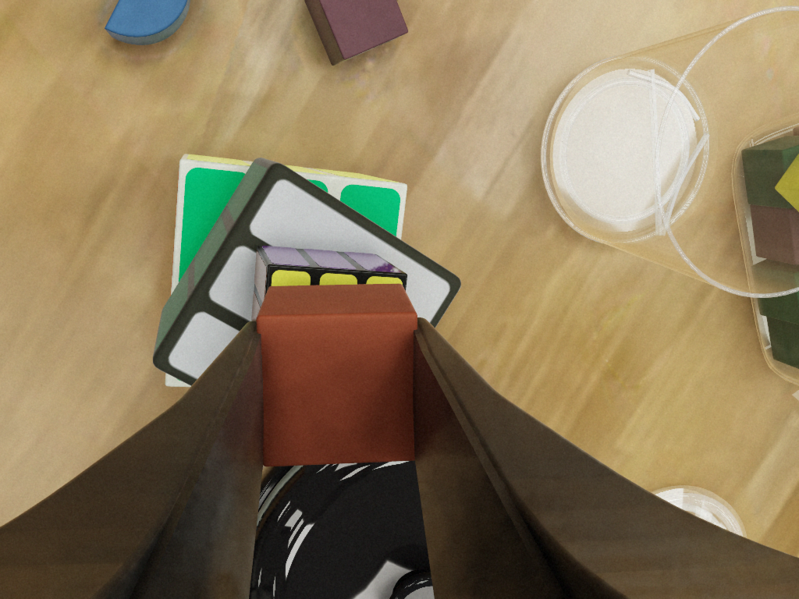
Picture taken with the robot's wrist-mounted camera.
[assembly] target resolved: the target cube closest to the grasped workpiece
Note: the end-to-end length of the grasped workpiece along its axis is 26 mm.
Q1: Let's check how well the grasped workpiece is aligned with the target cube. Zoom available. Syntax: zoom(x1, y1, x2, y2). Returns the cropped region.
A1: zoom(170, 190, 470, 490)
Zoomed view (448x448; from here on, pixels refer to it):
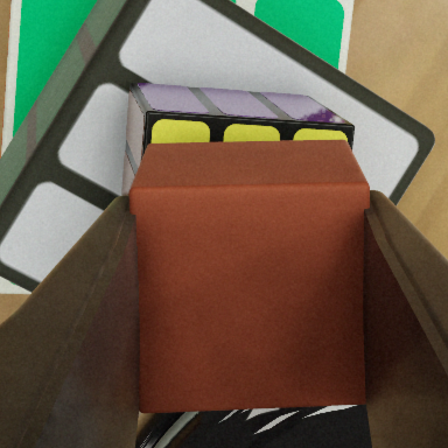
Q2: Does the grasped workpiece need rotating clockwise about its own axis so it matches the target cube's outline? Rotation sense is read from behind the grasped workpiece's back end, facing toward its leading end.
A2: Yes
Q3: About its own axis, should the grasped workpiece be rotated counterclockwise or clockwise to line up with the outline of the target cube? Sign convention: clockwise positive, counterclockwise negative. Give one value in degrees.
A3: 7
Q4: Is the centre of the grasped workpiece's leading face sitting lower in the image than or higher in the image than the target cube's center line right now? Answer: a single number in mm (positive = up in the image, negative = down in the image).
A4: 0
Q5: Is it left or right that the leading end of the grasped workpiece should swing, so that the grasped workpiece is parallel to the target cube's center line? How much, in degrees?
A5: Left, 9°
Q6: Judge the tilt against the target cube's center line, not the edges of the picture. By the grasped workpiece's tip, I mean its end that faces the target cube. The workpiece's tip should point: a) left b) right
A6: a
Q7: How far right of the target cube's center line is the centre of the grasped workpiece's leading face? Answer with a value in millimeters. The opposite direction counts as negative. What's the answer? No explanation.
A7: 0
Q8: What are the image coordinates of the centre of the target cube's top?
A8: (244, 221)
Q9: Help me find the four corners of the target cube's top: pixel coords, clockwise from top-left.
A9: (145, 110), (356, 124), (334, 324), (129, 320)
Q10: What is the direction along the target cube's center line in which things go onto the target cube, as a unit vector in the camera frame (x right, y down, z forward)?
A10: [-0.25, -0.20, 0.95]
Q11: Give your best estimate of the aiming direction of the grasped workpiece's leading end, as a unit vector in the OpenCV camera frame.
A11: [-0.09, -0.21, 0.97]
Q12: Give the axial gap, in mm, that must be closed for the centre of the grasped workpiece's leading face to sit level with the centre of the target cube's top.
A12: 7 mm
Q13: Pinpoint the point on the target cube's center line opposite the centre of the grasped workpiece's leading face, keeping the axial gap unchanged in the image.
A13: (253, 235)
